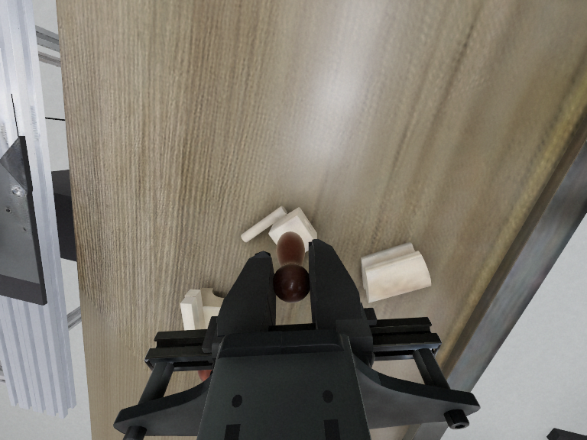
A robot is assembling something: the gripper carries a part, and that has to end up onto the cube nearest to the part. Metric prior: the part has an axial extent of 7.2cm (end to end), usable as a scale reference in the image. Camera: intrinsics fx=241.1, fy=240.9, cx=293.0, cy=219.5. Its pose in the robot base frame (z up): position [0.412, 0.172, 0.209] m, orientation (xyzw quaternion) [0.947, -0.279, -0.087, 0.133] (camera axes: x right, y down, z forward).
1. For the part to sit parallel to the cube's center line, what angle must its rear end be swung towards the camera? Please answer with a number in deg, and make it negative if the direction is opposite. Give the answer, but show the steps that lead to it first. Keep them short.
If it were straight, the part would be seen about 24° from end-on
It's seen about 17° from end-on
Its rear end leans 24 - 17 = 7° nearer to the camera, so its leading end points further from the camera
=> -7
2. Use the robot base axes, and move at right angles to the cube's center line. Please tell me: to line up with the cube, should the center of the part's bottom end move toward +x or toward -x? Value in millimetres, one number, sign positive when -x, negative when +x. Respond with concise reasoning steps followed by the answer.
Move to the right ≈ 1.0 mm, along [0.68, -0.73, 0.00]
Move further from the camera ≈ 5.5 mm, along [-0.73, -0.68, 0.00]
x: 1.0 × 0.68 + 5.5 × -0.73 = -3.3 mm
=> +3.3
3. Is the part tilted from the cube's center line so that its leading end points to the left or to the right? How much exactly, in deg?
5° left
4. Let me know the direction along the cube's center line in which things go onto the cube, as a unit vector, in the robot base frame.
[0.00, 0.00, -1.00]
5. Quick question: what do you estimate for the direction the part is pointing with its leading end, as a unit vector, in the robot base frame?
[-0.15, -0.02, -0.99]
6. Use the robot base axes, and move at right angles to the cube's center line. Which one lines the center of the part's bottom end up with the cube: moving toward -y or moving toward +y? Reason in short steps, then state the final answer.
Move to the right ≈ 1.0 mm, along [0.68, -0.73, 0.00]
Move further from the camera ≈ 5.5 mm, along [-0.73, -0.68, 0.00]
y: 1.0 × -0.73 + 5.5 × -0.68 = -4.5 mm
=> -y
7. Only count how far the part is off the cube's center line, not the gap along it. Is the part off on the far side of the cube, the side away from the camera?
No
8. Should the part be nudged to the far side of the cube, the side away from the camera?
Yes
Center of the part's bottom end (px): (290, 242)
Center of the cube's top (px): (292, 239)
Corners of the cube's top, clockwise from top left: (267, 233), (297, 215), (317, 245), (288, 262)
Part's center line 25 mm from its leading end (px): (290, 254)
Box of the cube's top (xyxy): [267, 215, 317, 262]
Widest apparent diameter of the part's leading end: 24 px
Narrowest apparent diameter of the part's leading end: 23 px
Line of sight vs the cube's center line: 23°
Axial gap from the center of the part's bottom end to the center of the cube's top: 19.4 mm
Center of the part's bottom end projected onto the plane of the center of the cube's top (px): (292, 233)
